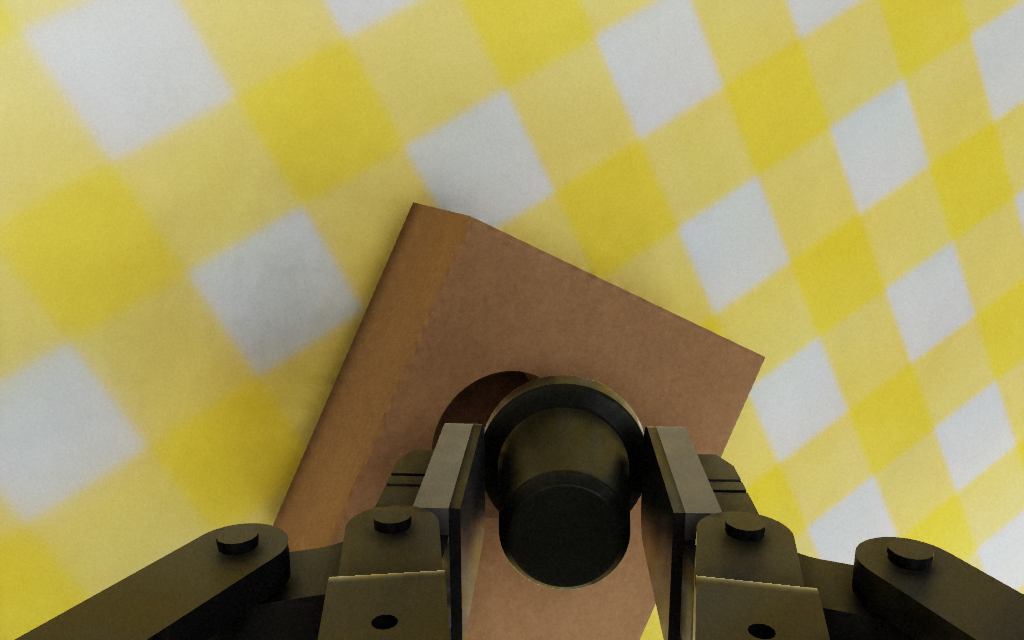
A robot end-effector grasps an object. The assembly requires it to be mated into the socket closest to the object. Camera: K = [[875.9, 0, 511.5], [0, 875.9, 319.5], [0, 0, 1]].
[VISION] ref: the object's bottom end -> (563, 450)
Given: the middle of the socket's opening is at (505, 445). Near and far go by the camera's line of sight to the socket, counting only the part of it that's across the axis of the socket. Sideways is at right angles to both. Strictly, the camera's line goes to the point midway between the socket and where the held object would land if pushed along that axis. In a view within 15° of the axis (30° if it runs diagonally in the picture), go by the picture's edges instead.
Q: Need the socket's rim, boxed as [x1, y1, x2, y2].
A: [431, 371, 573, 517]
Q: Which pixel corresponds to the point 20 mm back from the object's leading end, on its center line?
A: (564, 497)
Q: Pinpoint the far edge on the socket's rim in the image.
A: (556, 484)
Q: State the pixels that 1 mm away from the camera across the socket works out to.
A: 4.2
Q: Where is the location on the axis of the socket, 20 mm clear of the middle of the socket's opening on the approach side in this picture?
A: (546, 479)
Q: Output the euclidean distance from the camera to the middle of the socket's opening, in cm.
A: 18.4 cm
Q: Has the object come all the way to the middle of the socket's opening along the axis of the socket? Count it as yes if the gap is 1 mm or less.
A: no
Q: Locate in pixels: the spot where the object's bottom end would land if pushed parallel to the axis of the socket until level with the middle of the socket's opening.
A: (523, 421)
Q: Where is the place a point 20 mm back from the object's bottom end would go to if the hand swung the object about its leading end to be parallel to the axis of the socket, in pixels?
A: (616, 489)
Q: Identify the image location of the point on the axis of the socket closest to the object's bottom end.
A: (543, 477)
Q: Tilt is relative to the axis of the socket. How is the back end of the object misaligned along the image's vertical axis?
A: Tilted down
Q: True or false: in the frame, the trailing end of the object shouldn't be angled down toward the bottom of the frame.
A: True
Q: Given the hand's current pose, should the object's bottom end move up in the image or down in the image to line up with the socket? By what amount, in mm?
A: 6.3 mm down
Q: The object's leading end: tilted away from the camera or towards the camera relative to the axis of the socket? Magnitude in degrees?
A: 19° away
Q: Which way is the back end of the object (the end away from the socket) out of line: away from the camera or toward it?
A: Toward it
